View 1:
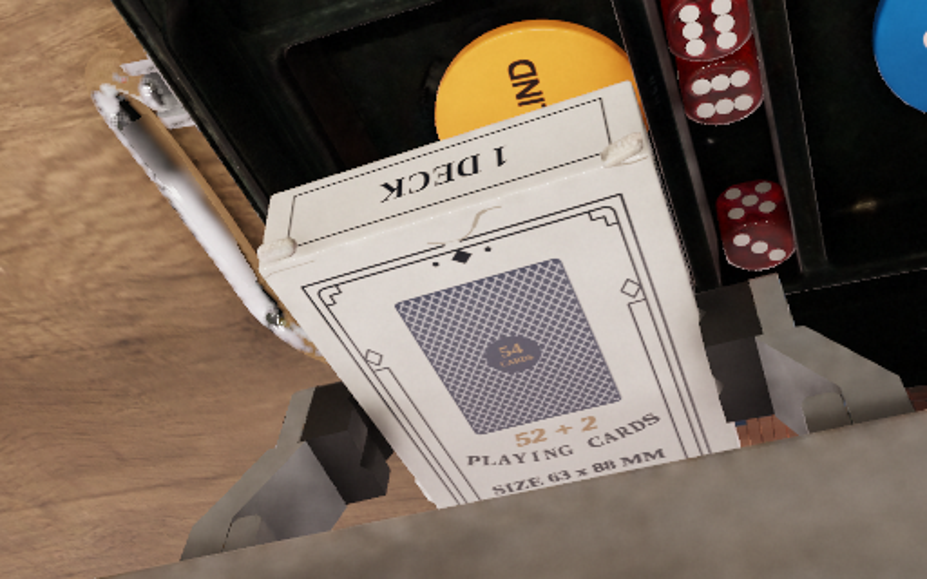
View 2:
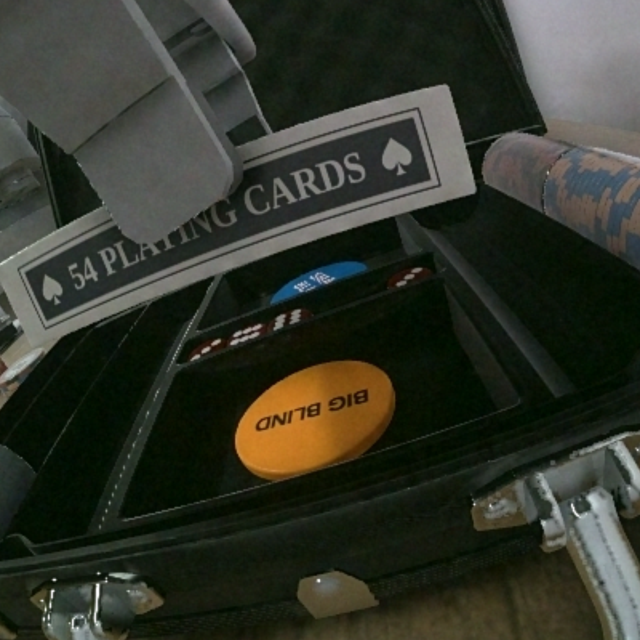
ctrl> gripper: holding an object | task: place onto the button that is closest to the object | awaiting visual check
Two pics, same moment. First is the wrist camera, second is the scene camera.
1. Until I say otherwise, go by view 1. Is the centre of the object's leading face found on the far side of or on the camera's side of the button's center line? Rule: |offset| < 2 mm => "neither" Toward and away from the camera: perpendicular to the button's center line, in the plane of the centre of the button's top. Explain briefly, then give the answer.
View 1: leading end at (525, 309), button at (541, 123)
View 2: leading end at (251, 239), button at (310, 409)
Let g be the gap along the axis, d the offset away from view 1's camera, and s the offset to the right in view 1
s ≈ -1.4 mm
In view 1 it looks 35.9 mm out along the axis: 0.59 g + 0.81 d = 35.9
In view 2 it looks 41.1 mm out along the axis: 0.84 g - 0.31 d + 0.45 s = 41.1
Solving: g = 52.0 mm, d = 6.4 mm
Final answer: far side

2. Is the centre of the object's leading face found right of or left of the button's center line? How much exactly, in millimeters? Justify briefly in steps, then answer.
Leading end at (525, 309), button at (541, 123)
Gap along the axis ≈ 52.1 mm
Pushed straight on, it lands at (534, 145)
Its miss has a component of 6.2 px left
Scale that way ≈ 4.36 px/mm
Offset = 6.2 / 4.36 = 1.4 mm
Final answer: 1.4 mm left

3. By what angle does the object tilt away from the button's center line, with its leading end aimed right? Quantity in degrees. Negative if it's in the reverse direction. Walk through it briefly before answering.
Leading end at (525, 309)
10 mm back along its center line: (529, 348)
If it were straight, that would be at (524, 348)
The difference has a component of 5.6 px right
At about 5.33 px/mm, that's 5.6 / 5.33 = 1.1 mm
Its tail end leans asin(1.1 / 10) = 6° that way, so its leading end points left
Final answer: -6

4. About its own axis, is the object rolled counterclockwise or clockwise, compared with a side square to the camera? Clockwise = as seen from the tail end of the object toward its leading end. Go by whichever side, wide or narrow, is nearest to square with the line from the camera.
counterclockwise

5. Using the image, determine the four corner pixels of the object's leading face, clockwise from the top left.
(268, 193), (630, 76), (728, 400), (456, 464)

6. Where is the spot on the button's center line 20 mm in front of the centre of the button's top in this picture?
(538, 179)

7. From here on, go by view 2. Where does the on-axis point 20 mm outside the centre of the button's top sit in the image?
(282, 352)

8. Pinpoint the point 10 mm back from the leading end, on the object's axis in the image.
(236, 199)

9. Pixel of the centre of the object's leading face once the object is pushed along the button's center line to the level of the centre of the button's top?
(328, 410)
